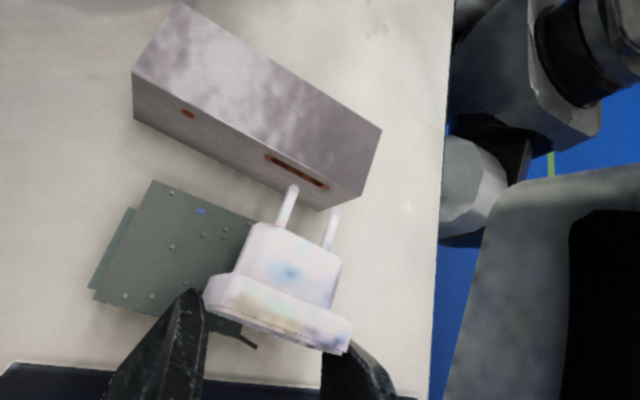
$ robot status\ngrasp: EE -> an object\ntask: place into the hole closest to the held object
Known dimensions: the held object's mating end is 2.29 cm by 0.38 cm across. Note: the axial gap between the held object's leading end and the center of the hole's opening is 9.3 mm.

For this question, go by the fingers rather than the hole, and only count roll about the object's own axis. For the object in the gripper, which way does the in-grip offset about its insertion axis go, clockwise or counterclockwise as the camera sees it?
clockwise
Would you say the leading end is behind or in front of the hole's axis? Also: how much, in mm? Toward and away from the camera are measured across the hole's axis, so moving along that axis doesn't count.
In front, 6.4 mm
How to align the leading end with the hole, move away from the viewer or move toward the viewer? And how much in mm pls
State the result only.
Away, 6.4 mm
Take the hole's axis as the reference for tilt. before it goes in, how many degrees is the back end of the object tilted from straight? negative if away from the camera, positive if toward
+3.5°
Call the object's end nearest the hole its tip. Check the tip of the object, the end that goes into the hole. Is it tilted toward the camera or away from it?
Away from it
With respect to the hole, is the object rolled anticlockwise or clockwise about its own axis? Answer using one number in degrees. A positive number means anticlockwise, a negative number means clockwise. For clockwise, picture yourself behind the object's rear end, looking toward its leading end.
-3.9
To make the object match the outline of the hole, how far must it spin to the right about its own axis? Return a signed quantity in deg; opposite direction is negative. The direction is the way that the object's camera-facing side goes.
-3.9
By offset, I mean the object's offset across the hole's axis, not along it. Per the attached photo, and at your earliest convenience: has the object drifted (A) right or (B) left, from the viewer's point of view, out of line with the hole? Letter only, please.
A
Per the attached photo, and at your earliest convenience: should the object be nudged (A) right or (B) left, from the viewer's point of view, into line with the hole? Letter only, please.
B
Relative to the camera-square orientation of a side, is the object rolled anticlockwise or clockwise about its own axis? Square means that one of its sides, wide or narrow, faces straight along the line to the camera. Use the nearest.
Clockwise
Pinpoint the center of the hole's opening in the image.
(297, 172)
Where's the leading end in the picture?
(316, 197)
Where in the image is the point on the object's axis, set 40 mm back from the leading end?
(279, 304)
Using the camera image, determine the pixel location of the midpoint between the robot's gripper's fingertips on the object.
(263, 315)
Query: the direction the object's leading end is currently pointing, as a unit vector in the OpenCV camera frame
[0.30, -0.86, 0.41]
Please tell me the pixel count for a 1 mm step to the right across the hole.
2.6
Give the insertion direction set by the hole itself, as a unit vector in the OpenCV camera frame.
[0.32, -0.88, 0.35]
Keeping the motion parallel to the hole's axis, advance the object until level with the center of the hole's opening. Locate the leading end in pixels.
(324, 176)
